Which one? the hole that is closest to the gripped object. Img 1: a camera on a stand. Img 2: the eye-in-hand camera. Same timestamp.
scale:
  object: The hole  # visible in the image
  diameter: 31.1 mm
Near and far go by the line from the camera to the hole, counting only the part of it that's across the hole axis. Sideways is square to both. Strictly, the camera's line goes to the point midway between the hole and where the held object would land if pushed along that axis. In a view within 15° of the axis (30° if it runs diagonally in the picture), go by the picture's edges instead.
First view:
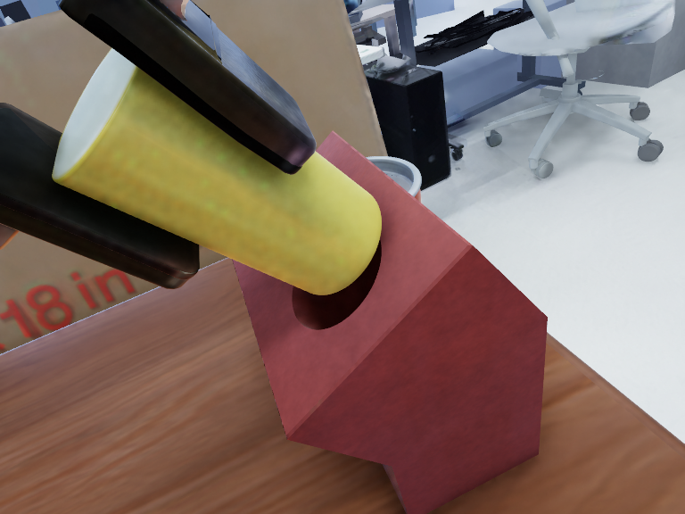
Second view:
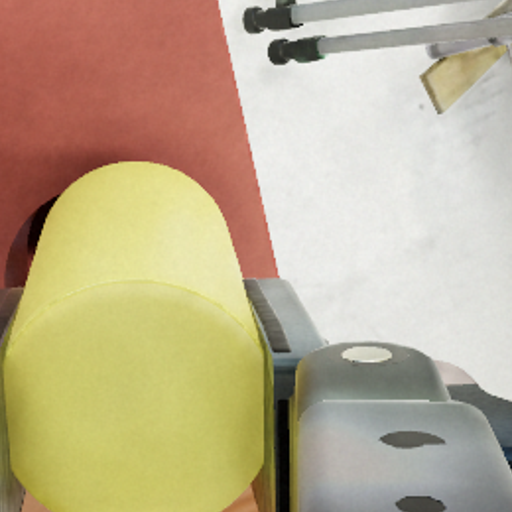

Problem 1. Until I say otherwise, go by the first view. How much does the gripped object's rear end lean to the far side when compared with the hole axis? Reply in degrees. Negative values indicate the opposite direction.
-7
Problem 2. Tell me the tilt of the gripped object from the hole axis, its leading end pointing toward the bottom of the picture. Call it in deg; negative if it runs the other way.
-3
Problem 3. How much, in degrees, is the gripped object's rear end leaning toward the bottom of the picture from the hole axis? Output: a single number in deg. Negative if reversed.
3
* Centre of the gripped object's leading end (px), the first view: [334, 240]
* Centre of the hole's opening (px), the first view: [333, 272]
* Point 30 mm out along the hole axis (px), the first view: [239, 213]
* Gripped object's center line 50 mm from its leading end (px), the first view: [151, 131]
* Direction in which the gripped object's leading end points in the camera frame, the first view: [0.63, 0.35, 0.69]
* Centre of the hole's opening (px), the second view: [101, 282]
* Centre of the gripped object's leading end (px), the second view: [134, 255]
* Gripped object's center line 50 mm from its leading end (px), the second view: [134, 380]
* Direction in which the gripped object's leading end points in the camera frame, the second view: [0.06, -0.34, 0.94]
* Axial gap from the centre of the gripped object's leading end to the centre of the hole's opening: 3.9 mm
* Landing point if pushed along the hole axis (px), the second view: [134, 251]
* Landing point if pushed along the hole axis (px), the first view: [344, 247]
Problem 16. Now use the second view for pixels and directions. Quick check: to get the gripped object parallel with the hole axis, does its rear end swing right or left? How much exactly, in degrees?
0°
